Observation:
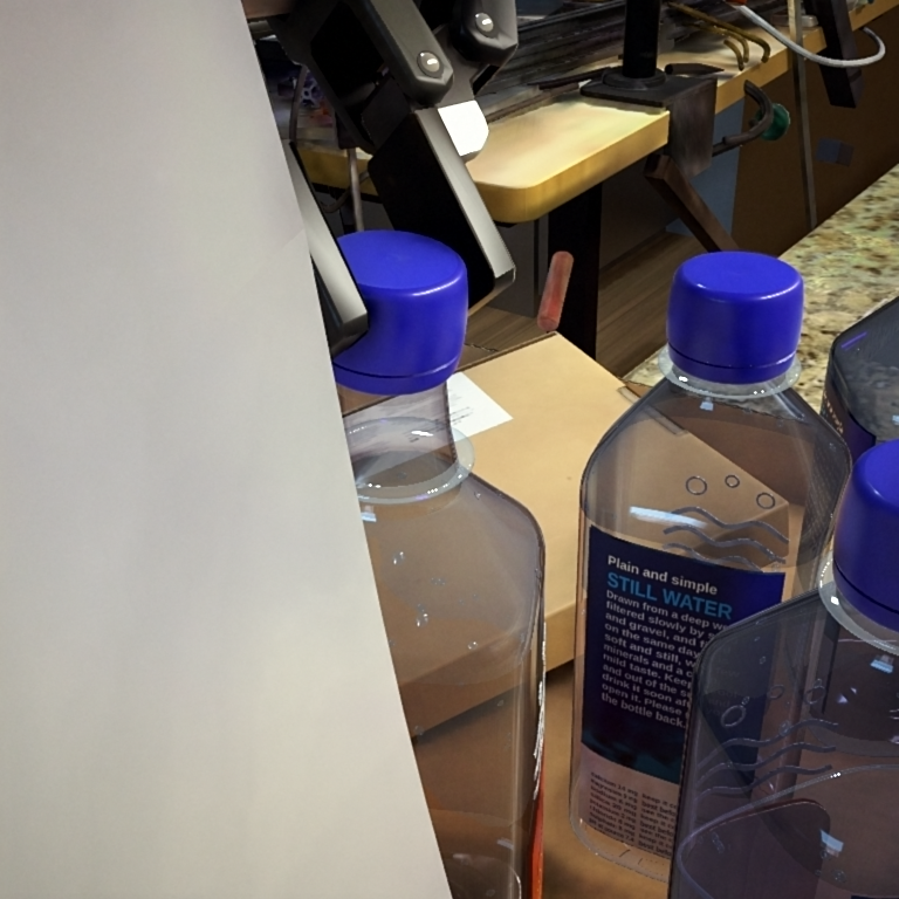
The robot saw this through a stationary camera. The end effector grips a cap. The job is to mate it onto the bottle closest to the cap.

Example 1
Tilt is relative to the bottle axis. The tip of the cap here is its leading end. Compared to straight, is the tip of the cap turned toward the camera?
No

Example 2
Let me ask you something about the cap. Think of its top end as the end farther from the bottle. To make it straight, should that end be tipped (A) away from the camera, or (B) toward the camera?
A

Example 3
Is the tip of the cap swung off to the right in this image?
No.

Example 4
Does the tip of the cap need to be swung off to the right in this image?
Yes.

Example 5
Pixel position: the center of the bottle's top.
(390, 378)

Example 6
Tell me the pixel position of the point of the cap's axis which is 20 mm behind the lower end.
(390, 266)

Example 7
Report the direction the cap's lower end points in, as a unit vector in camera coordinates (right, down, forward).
[-0.08, 0.82, 0.57]

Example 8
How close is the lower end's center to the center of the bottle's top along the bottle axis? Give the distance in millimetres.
4.7 mm

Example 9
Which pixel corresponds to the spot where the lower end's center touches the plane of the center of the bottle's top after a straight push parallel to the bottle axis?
(387, 379)
